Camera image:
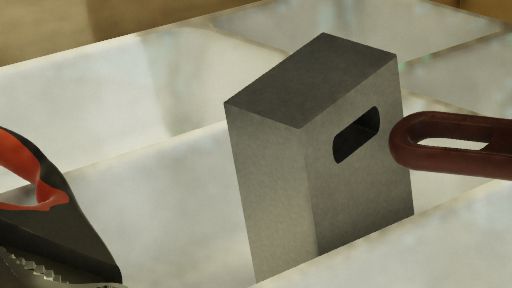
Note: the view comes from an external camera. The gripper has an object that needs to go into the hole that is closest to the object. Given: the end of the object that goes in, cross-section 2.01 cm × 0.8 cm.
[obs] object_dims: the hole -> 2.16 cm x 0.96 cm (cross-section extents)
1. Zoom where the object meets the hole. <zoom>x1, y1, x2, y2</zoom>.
<zoom>242, 10, 512, 280</zoom>
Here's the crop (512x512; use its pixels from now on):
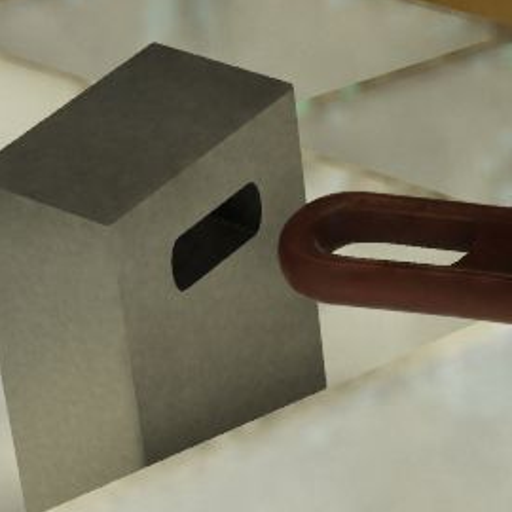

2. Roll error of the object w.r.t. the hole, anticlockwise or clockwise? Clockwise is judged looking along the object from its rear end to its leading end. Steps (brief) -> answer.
Across its leading end, its midline runs from [279, 219] to [288, 260]
Matched to the hole, that would run from [280, 217] to [287, 261]
So it's rolled about 5° anticlockwise
=> Anticlockwise

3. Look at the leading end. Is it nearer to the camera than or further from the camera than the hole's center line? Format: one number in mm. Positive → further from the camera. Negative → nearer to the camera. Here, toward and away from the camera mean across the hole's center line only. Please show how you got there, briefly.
Leading end at [284, 239], hole at [217, 236]
Gap along the axis ≈ 14.2 mm
Pushed straight in, it lands at [208, 214]
Its miss has a component of 15.4 px nearer to the camera
Scale that way ≈ 3.81 px/mm
Offset = 15.4 / 3.81 = 4.0 mm
=> -4.0

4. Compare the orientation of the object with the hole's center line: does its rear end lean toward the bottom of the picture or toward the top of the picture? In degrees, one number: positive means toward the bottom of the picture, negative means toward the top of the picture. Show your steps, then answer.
Leading end at [284, 239]
30 mm back along its center line: [473, 263]
If it were straight, that would be at [453, 297]
The difference has a component of 39.6 px toward the top of the picture
At about 7.1 px/mm, that's 39.6 / 7.1 = 5.6 mm
Its rear end leans asin(5.6 / 30) = 11° that way, so its leading end points toward the bottom of the picture
=> -11

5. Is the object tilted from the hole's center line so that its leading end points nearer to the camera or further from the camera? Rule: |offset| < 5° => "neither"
Nearer

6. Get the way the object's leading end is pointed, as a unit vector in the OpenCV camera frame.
[-0.85, -0.11, 0.51]

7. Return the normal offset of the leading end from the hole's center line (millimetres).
4.9
